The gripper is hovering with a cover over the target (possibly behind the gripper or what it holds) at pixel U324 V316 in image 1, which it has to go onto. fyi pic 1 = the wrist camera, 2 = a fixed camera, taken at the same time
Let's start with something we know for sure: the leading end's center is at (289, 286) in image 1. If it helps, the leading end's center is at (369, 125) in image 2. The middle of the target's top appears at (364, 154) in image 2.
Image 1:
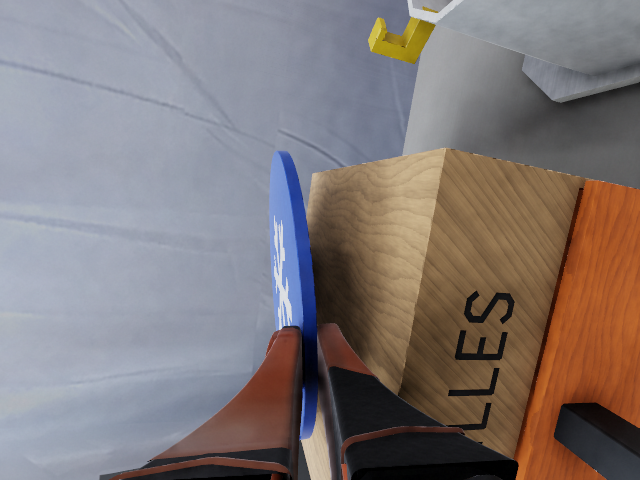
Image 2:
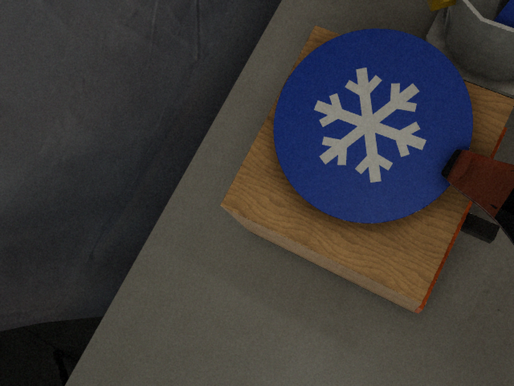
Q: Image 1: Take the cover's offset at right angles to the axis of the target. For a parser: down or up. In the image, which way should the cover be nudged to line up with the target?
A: down
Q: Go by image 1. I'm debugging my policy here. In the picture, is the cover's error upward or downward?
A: Upward
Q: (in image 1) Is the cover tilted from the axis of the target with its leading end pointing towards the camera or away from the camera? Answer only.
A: Towards
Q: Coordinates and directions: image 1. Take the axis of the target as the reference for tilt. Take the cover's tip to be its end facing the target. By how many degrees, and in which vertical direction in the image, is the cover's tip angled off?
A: 9° up
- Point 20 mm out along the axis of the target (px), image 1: (290, 315)
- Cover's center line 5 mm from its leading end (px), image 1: (280, 287)
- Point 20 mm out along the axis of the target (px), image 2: (363, 146)
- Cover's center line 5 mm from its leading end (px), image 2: (368, 124)
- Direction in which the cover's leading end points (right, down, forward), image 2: [0.29, 0.09, 0.95]
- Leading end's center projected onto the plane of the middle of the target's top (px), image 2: (369, 135)
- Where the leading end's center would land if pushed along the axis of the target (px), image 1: (327, 289)
